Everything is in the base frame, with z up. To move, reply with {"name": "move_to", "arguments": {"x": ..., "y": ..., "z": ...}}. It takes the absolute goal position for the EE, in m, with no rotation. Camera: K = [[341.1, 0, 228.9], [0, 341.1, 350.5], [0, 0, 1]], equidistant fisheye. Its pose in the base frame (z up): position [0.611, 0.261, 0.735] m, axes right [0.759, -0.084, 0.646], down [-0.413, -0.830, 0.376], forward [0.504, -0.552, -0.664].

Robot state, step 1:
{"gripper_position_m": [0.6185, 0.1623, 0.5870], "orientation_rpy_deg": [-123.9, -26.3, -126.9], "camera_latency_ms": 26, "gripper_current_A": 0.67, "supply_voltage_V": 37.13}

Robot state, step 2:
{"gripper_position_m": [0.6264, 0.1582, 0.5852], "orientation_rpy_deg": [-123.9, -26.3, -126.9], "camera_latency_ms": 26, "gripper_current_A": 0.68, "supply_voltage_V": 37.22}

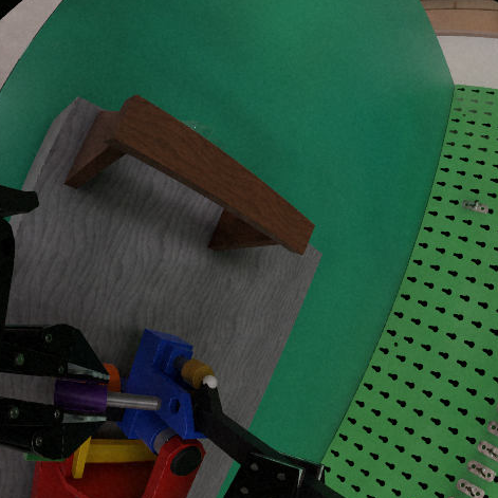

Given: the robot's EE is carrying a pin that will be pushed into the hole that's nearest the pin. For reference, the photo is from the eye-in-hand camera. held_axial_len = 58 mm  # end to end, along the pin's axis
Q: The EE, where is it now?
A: [0.6264, 0.1582, 0.5852]
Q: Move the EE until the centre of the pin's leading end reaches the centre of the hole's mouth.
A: {"name": "move_to", "arguments": {"x": 0.6316, "y": 0.1580, "z": 0.5920}}
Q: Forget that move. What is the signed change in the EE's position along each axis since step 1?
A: [0.0079, -0.0041, -0.0018]
